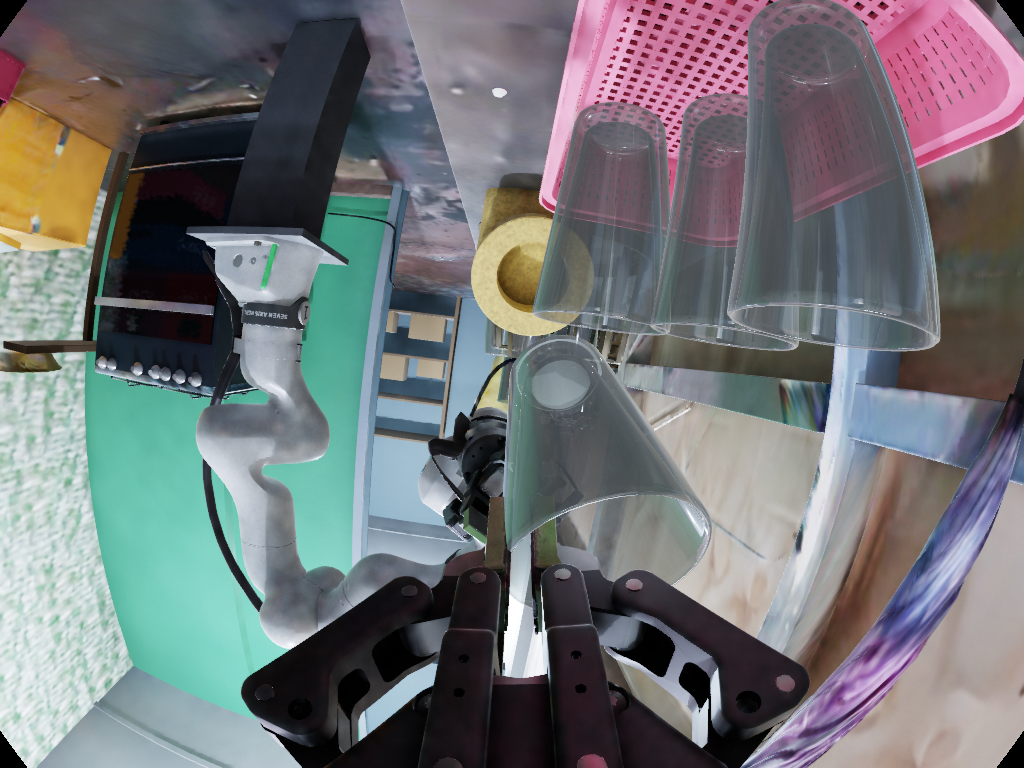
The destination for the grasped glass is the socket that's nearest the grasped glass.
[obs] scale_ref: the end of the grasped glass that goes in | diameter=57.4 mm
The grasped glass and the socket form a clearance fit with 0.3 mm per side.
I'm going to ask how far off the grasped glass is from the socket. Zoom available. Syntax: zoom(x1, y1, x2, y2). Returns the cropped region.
zoom(220, 140, 690, 610)
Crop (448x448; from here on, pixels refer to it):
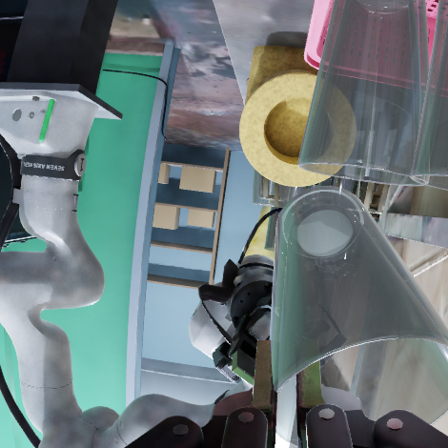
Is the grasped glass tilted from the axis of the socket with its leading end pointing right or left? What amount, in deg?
0°
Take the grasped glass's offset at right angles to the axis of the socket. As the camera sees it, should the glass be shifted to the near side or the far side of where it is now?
the near side
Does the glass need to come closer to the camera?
Yes.
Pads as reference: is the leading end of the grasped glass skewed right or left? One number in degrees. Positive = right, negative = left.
-4
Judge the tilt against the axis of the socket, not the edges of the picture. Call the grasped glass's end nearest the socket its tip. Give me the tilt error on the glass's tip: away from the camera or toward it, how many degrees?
Toward the camera, 6°
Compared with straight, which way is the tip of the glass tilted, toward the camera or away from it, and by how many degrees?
Toward the camera, 6°
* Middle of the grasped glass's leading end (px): (322, 226)
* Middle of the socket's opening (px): (298, 131)
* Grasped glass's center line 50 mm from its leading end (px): (338, 281)
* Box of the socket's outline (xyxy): [263, 97, 333, 164]
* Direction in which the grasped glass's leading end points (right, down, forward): [-0.06, -0.53, 0.84]
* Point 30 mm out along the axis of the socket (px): (301, 139)
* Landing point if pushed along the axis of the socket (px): (304, 165)
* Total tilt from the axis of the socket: 6°
